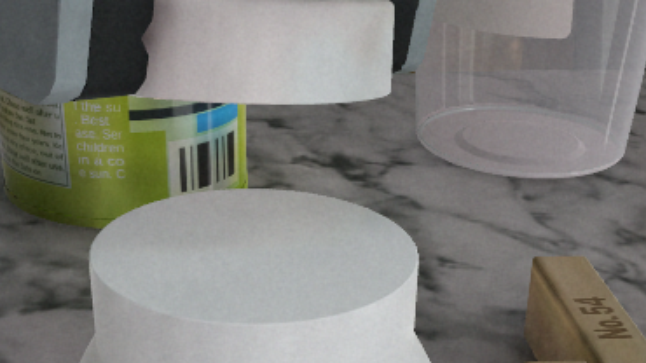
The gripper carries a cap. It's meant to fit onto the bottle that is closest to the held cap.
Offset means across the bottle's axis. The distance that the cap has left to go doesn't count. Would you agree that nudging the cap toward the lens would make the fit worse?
No

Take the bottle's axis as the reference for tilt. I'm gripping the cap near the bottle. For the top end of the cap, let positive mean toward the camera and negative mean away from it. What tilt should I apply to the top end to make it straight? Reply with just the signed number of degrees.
10

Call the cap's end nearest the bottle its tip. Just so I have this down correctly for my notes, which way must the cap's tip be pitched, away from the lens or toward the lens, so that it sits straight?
Away

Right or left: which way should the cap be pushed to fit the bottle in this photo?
It should be pushed to the right.
